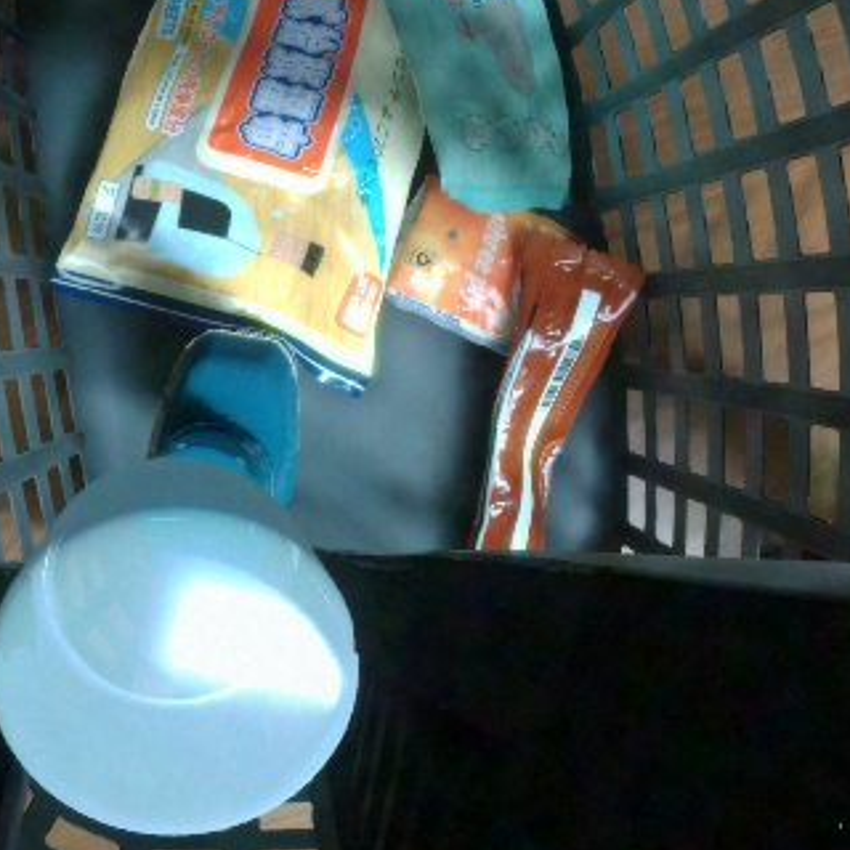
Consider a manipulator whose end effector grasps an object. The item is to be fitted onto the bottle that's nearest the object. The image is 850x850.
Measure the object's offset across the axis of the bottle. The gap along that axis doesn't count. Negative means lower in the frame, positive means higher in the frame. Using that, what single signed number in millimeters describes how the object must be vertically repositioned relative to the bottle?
-5.3 mm

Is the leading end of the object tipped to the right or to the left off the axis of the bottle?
left

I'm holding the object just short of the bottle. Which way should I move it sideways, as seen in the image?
Left.

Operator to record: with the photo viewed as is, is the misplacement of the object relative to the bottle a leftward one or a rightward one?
Rightward
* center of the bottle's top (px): (197, 509)
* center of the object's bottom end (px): (174, 590)
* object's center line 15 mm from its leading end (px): (173, 640)
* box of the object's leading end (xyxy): [39, 456, 309, 709]
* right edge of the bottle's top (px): (260, 512)
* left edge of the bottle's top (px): (135, 506)
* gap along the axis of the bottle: 61.5 mm
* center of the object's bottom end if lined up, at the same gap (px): (130, 627)
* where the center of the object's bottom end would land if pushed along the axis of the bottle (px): (224, 485)
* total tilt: 9°
